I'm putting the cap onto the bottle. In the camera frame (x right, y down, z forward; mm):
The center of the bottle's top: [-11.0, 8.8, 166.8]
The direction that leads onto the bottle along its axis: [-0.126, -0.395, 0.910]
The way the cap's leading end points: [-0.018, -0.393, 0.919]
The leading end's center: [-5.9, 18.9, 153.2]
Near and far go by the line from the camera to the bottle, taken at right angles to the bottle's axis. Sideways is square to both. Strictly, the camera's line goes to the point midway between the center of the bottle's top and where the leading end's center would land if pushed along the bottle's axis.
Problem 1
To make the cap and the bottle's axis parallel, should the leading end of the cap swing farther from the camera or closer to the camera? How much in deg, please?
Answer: 1 degree closer
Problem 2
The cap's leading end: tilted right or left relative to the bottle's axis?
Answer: Right
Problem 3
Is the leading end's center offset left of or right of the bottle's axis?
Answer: Right
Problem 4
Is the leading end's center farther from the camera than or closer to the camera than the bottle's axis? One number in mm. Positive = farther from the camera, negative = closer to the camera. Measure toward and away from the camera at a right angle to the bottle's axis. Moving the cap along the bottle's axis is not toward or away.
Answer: 4.1
